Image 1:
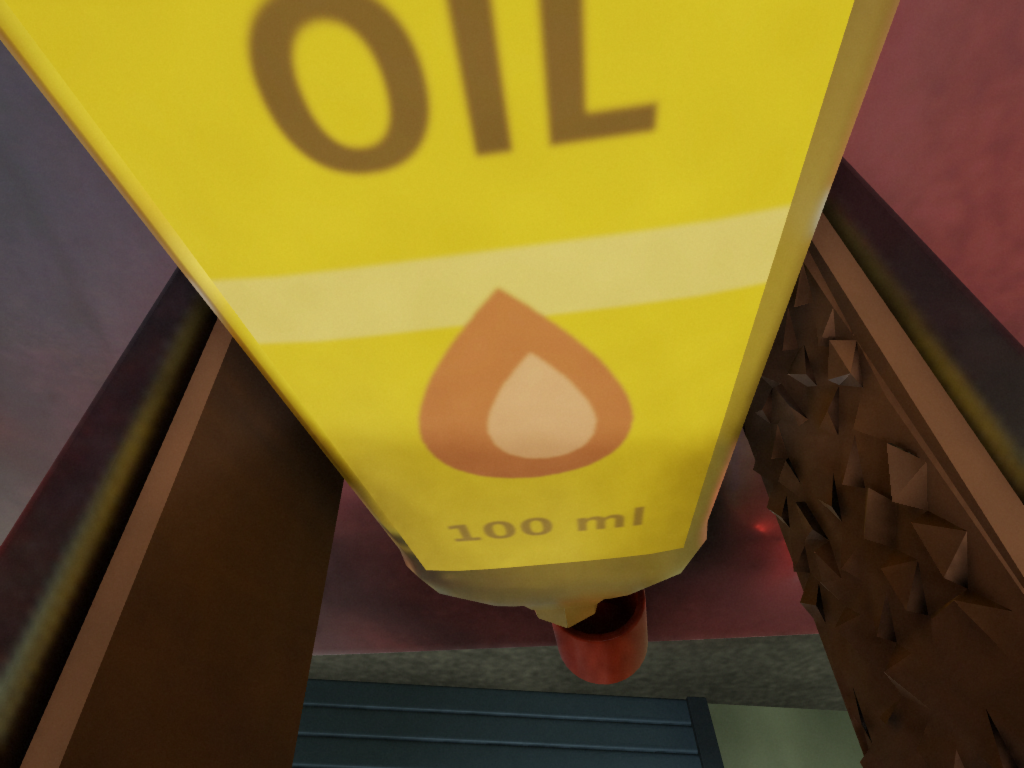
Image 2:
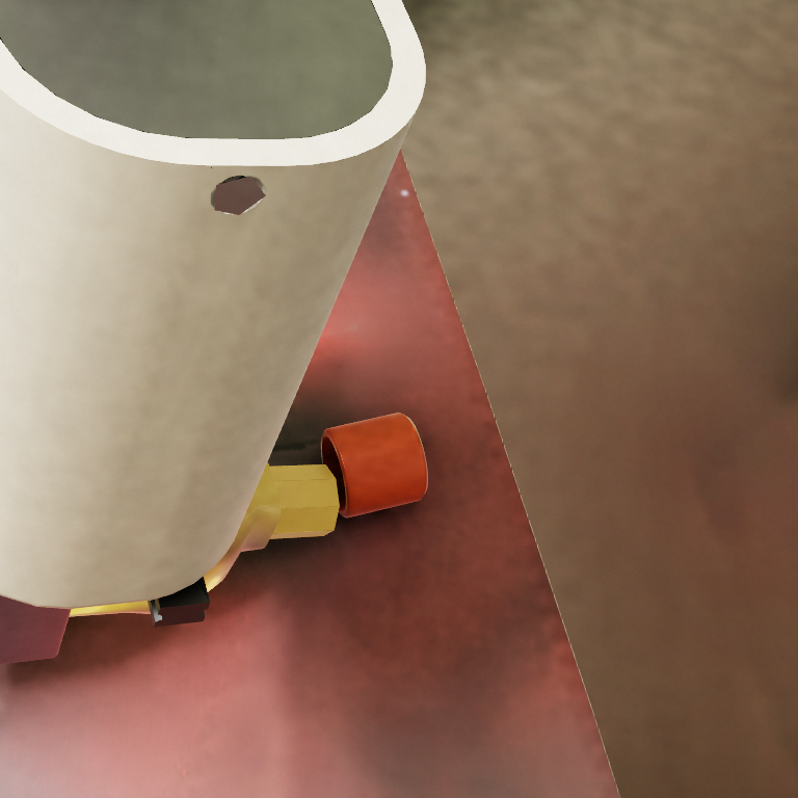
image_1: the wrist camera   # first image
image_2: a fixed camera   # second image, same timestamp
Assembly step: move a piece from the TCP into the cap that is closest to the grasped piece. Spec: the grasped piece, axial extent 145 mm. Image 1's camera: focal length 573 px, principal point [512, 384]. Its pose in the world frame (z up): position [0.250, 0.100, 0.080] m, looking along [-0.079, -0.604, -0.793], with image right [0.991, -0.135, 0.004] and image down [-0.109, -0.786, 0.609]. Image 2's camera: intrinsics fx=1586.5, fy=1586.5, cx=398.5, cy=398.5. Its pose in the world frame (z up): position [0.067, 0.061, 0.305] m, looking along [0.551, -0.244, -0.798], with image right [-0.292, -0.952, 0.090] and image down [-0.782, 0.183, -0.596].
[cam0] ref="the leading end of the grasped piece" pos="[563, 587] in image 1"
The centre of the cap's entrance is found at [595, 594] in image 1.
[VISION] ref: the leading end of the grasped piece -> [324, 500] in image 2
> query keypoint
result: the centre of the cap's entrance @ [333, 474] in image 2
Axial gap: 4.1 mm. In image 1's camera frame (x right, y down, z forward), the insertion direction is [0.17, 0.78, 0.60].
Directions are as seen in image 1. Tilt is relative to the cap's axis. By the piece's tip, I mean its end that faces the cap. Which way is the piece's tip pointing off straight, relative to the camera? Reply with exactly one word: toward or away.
away
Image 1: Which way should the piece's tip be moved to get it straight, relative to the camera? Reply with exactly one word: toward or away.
toward
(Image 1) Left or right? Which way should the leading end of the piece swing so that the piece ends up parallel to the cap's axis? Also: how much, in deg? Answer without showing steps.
right, 1°
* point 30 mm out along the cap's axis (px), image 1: [581, 499]
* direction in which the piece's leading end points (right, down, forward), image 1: [0.13, 0.59, 0.80]
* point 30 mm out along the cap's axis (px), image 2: [202, 504]
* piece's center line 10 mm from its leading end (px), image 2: [282, 502]
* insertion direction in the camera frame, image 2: [0.94, -0.21, 0.26]
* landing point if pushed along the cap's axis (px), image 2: [342, 496]
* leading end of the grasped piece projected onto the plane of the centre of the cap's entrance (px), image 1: [565, 598]
